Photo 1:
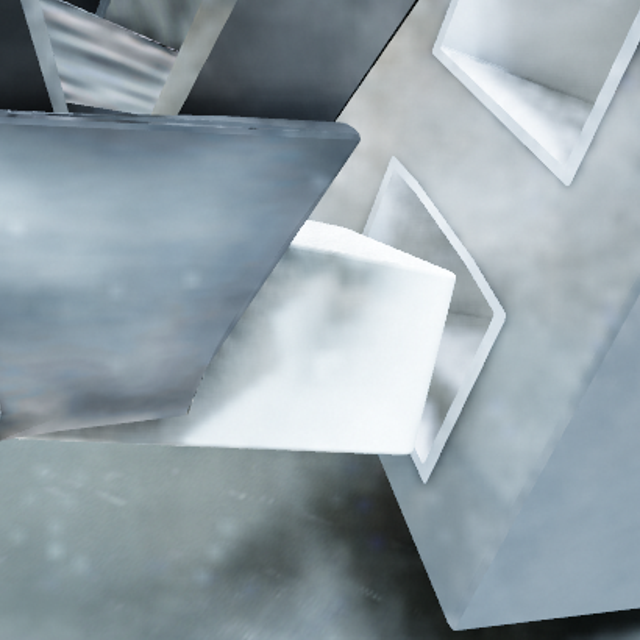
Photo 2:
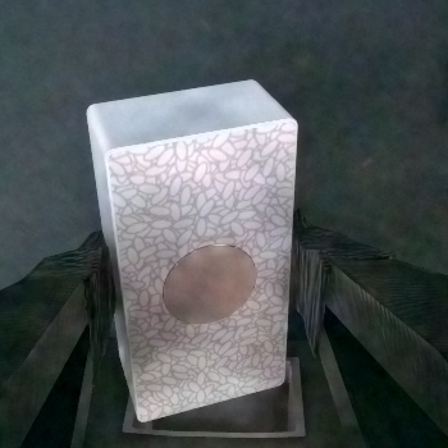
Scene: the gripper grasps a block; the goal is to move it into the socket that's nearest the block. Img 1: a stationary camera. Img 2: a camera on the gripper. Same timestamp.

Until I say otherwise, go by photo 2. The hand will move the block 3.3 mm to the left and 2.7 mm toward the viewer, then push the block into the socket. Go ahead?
Not yet. That move goes the wrong way. Turn the block 21° clockwise, as seen from its rear end. Move the block 3.3 mm to the right and 2.7 mm toward the viewer. Then slide it straight in.
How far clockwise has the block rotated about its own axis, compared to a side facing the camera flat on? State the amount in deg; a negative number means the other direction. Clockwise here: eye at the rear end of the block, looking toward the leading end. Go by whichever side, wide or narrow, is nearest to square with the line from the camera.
-15
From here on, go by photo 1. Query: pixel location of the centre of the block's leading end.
(378, 327)
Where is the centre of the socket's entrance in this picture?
(408, 301)
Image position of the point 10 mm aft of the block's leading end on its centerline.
(302, 316)
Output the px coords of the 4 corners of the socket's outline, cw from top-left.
(395, 164), (497, 309), (422, 465), (344, 296)
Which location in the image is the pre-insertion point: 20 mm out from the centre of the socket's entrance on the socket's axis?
(256, 279)
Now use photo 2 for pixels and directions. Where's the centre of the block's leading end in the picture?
(200, 373)
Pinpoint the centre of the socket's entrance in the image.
(215, 393)
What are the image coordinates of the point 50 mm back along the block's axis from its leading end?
(191, 200)
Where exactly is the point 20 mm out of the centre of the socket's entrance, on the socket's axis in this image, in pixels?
(213, 332)
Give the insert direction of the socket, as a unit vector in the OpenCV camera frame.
[0.03, 0.86, 0.51]
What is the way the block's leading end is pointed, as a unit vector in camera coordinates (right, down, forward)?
[0.03, 0.85, 0.53]
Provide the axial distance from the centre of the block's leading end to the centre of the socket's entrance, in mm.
4.5 mm
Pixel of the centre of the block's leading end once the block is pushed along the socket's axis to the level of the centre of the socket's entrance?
(201, 386)
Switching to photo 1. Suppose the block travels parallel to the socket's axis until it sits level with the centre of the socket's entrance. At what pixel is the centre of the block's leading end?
(410, 331)
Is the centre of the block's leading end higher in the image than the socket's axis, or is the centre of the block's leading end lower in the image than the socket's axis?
Lower
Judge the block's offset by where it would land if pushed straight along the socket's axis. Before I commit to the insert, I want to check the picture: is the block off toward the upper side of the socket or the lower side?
It's off toward the lower side in the picture.
